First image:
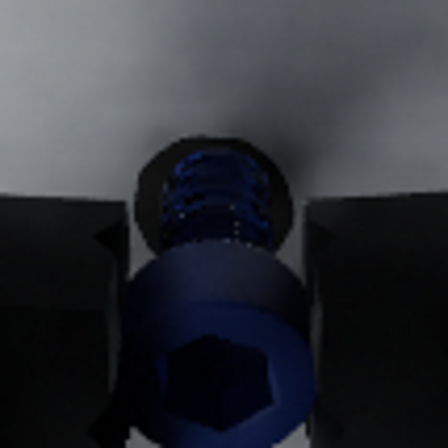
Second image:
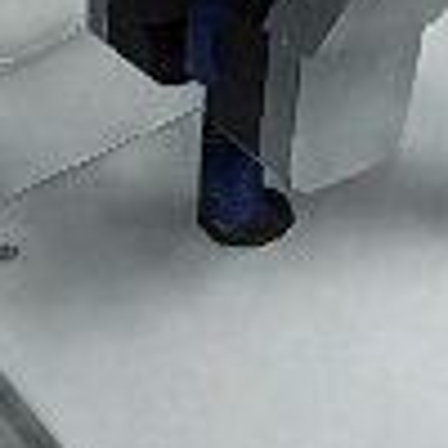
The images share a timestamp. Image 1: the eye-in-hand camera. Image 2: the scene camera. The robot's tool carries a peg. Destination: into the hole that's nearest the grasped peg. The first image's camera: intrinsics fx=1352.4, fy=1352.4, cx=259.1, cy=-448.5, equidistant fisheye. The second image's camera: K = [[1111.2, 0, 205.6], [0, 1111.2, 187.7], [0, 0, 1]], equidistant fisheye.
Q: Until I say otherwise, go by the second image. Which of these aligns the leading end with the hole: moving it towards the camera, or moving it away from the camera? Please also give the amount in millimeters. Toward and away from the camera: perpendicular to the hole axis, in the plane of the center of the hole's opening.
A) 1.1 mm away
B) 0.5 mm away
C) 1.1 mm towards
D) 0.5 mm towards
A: A
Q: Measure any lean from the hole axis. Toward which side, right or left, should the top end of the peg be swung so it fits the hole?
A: left
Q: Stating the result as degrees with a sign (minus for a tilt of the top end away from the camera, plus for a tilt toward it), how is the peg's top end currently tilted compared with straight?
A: -4°
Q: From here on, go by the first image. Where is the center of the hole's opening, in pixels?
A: [213, 207]
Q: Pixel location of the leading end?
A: [217, 190]
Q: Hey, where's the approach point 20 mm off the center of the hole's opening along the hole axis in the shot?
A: [207, 303]
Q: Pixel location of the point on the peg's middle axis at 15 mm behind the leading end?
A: [216, 280]
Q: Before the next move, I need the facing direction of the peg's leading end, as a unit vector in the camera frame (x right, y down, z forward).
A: [-0.02, 0.02, 1.00]
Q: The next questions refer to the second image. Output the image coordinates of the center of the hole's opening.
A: [245, 214]
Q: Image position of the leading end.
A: [228, 206]
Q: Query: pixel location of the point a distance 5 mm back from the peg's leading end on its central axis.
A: [231, 175]
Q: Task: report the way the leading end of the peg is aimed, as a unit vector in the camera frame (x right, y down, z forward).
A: [-0.05, 0.81, 0.58]
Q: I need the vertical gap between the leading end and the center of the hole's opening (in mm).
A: 2.3
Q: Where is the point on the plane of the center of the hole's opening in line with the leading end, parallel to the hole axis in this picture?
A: [229, 220]
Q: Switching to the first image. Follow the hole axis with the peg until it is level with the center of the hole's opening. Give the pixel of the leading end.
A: [217, 180]
